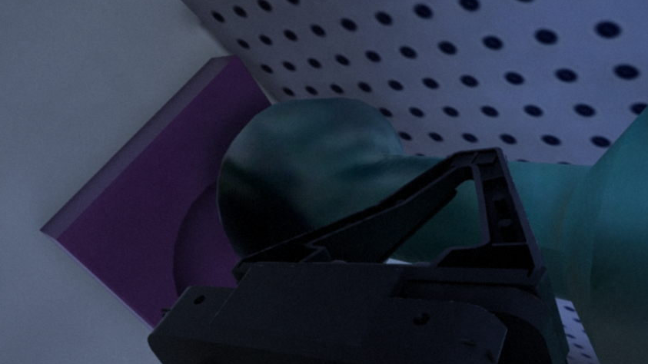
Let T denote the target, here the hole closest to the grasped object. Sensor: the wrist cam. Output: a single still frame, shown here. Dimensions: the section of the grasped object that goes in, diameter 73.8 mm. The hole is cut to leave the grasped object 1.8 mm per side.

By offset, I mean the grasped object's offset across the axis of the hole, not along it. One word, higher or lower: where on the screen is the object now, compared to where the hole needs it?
higher
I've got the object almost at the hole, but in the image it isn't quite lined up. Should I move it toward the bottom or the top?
bottom
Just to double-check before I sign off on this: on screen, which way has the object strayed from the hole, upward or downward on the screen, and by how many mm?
Upward, 30.5 mm
